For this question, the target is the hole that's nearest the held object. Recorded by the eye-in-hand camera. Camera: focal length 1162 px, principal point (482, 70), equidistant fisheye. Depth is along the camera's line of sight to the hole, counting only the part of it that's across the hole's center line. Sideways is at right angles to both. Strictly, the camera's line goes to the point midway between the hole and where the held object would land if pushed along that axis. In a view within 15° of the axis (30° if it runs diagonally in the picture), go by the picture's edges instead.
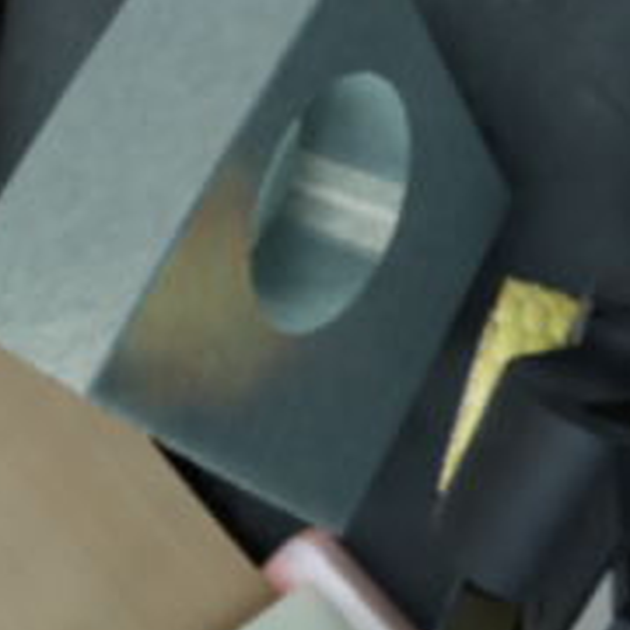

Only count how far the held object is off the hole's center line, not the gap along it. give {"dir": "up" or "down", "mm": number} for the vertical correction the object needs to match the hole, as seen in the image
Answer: {"dir": "up", "mm": 19.9}
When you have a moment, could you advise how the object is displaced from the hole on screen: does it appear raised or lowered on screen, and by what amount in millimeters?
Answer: Lowered, 19.9 mm
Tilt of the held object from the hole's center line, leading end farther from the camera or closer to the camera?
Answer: closer
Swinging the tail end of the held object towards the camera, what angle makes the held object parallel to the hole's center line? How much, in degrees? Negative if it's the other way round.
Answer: +20
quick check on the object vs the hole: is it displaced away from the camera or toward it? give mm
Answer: away from the camera, 11.3 mm
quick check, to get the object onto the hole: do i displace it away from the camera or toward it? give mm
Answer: toward the camera, 11.3 mm
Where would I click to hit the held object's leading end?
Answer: (465, 399)
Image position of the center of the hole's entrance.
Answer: (336, 205)
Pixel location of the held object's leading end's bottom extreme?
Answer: (429, 522)
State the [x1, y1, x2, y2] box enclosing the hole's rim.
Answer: [249, 72, 409, 333]
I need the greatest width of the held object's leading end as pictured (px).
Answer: 257 px
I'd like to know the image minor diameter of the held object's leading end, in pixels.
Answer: 5 px
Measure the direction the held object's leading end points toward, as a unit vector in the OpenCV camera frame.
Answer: [-0.96, -0.26, 0.08]
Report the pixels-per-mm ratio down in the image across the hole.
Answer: 6.7
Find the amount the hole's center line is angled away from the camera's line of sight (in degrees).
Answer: 60°
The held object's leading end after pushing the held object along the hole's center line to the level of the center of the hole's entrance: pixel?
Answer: (322, 339)
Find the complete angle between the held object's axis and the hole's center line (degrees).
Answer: 21°
